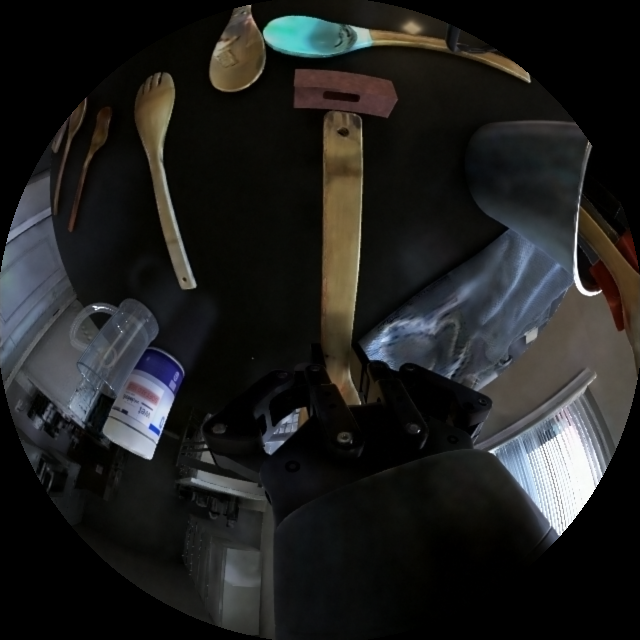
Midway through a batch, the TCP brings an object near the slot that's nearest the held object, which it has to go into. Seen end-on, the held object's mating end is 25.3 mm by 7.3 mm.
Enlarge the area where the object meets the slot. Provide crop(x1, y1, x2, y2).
crop(230, 70, 420, 260)
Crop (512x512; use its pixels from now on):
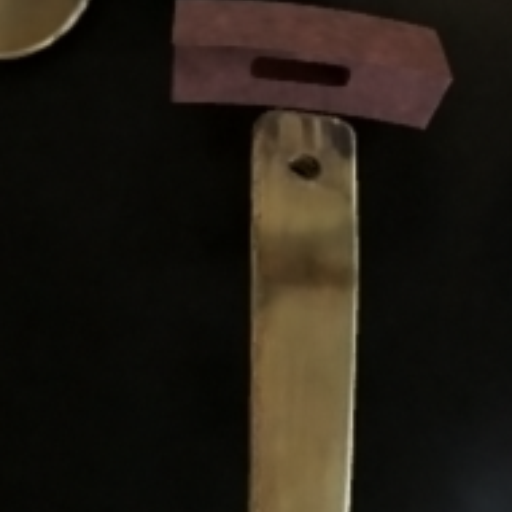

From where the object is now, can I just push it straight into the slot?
Not yet. Tilt the object's tail end 4° right and 15° toward the camera, pivoting on its leading end. Turn it 3° counterclockwise, as seen from its tail end. Then slide it straight in.
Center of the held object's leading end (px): (305, 116)
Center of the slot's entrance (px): (300, 71)
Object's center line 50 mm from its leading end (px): (303, 288)
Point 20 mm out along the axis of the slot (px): (305, 114)
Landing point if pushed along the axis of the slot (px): (300, 72)
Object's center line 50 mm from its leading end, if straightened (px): (318, 265)
